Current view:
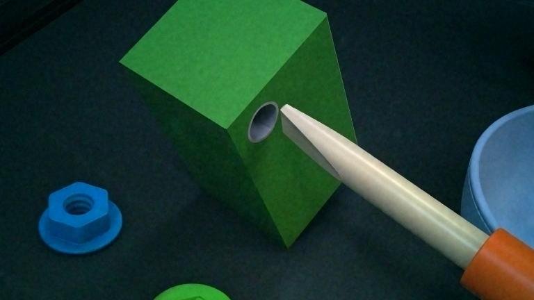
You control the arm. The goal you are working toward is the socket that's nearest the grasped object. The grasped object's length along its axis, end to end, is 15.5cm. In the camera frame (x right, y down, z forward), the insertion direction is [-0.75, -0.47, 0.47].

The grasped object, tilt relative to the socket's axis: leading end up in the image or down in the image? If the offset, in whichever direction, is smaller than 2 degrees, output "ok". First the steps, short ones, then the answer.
Leading end at [283, 117]
50 mm back along its center line: [407, 204]
If it were straight, that would be at [411, 193]
The difference has a component of 11.7 px down in the image
At about 3.34 px/mm, that's 11.7 / 3.34 = 3.5 mm
Its rear end leans asin(3.5 / 50) = 4° that way, so its leading end points up in the image
=> up

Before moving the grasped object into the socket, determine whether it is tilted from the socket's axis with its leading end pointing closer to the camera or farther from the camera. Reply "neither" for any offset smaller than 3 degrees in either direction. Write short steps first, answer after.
Leading end at [283, 117]
50 mm back along its center line: [407, 204]
If it were straight, that would be at [411, 193]
The difference has a component of 3.1 px farther from the camera
At about 0.99 px/mm, that's 3.1 / 0.99 = 3.1 mm
Its rear end leans asin(3.1 / 50) = 4° that way, so its leading end points closer to the camera
=> closer

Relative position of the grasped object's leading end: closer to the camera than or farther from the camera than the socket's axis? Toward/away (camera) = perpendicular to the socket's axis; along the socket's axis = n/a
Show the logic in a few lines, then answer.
Leading end at [283, 117], socket at [263, 122]
Gap along the axis ≈ 6.8 mm
Pushed straight in, it lands at [268, 108]
Its miss has a component of 2.9 px closer to the camera
Scale that way ≈ 1.47 px/mm
Offset = 2.9 / 1.47 = 2.0 mm
=> closer

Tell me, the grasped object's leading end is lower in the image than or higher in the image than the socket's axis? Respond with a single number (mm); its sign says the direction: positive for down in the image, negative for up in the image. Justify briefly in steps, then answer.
Leading end at [283, 117], socket at [263, 122]
Gap along the axis ≈ 6.8 mm
Pushed straight in, it lands at [268, 108]
Its miss has a component of 14.3 px up in the image
Scale that way ≈ 3.0 px/mm
Offset = 14.3 / 3.0 = 4.8 mm
=> -4.8
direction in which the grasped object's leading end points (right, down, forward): [-0.74, -0.54, 0.41]
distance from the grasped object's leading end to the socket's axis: 5.2 mm
